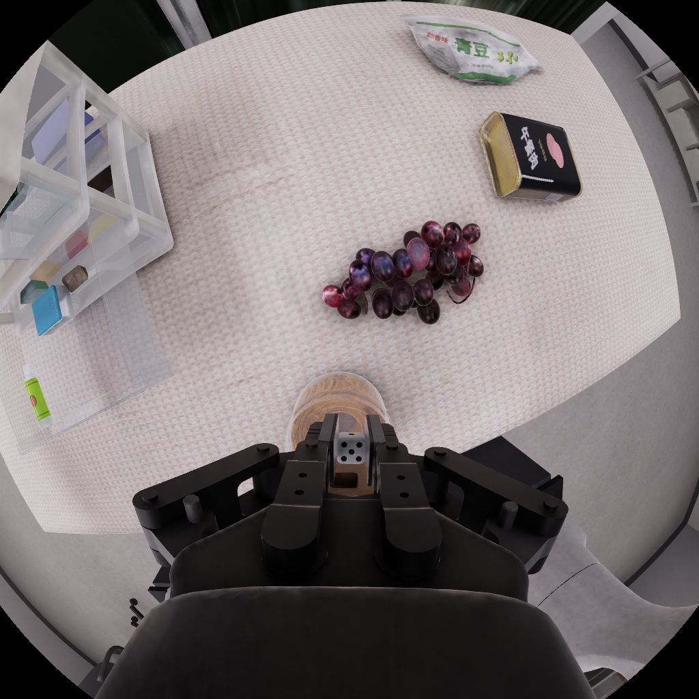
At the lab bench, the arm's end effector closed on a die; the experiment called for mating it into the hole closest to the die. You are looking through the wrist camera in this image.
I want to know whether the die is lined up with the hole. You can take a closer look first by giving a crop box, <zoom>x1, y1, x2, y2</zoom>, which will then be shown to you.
<zoom>300, 420, 400, 520</zoom>
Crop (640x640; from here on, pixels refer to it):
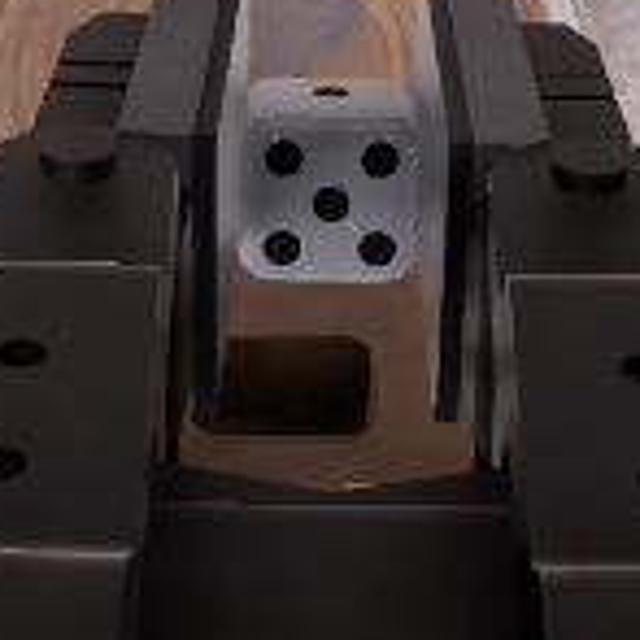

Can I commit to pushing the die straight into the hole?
Not yet. Tilt the die's back end 10° nearer to the camera, pivoting on its leading end. Twist it 2° anticlockwise, as seen from its back end. Shift the die 3 mm to the left and 4 mm nearer to the camera. Then slide it straight in.
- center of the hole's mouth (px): [283, 383]
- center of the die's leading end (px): [325, 260]
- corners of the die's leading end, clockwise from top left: [242, 232], [403, 234], [415, 290], [240, 288]
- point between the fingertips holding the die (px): [331, 104]
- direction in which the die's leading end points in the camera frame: [-0.02, 1.00, -0.03]

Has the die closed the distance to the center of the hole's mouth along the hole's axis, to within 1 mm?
no
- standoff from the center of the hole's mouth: 10 mm
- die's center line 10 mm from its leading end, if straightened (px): [327, 158]
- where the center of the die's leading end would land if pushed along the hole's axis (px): [323, 358]
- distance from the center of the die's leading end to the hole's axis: 6 mm
